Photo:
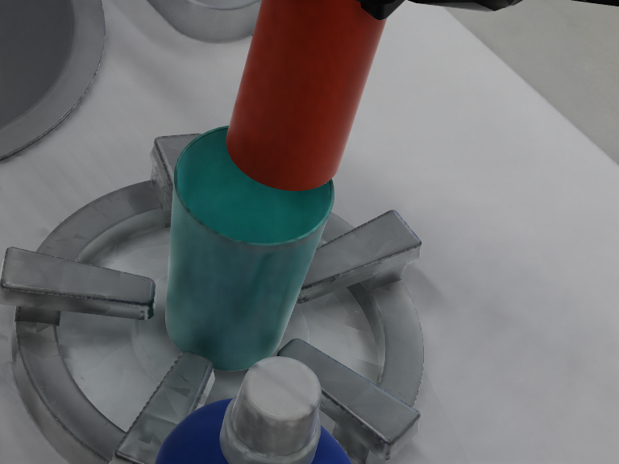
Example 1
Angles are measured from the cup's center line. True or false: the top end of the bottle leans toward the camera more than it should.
False
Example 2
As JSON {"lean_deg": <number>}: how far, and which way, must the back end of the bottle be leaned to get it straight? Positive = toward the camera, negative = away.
{"lean_deg": 4}
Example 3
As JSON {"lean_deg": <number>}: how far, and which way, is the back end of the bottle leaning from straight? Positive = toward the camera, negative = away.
{"lean_deg": -4}
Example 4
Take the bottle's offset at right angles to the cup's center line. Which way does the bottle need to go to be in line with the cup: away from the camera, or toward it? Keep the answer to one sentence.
It needs to go toward the camera.
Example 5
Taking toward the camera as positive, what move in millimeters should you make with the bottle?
11 mm
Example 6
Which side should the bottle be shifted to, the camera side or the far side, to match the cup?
The camera side, 11 mm.
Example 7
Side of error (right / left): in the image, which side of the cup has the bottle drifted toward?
Right
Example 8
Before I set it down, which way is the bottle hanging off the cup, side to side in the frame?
Right
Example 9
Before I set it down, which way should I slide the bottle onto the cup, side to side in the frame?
Left
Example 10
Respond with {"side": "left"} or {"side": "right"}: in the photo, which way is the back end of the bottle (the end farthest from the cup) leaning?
{"side": "right"}
